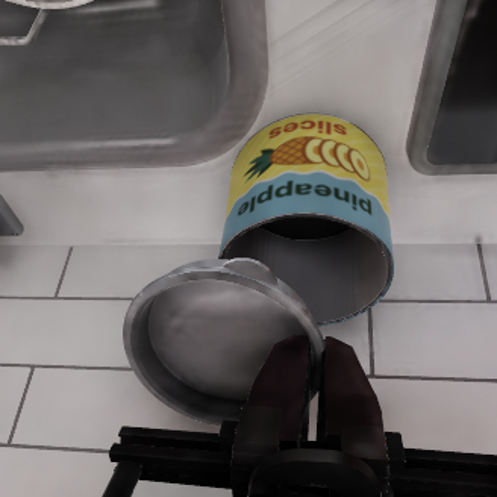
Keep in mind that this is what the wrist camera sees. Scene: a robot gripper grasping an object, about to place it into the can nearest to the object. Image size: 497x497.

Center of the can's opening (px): (302, 278)
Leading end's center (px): (228, 337)
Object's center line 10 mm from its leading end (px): (222, 356)
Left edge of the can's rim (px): (220, 271)
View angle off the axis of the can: 51°
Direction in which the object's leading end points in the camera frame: [0.17, -0.66, 0.73]
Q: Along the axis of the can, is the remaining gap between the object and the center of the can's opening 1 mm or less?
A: No
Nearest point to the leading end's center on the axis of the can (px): (298, 347)
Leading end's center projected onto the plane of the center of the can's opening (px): (237, 268)
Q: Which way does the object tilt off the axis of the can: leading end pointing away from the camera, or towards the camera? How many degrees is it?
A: 19° away
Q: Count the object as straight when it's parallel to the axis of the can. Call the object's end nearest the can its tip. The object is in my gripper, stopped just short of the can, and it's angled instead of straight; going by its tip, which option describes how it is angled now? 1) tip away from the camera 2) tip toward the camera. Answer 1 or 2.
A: 1
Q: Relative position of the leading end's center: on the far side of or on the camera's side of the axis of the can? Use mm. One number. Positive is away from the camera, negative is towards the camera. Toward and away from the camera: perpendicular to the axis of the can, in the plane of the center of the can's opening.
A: -2.6
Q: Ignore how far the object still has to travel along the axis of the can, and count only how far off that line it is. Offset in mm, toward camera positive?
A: 2.6 mm
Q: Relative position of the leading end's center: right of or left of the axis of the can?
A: Left
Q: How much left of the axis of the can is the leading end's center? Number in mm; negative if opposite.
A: 23.9
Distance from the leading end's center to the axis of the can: 24.0 mm
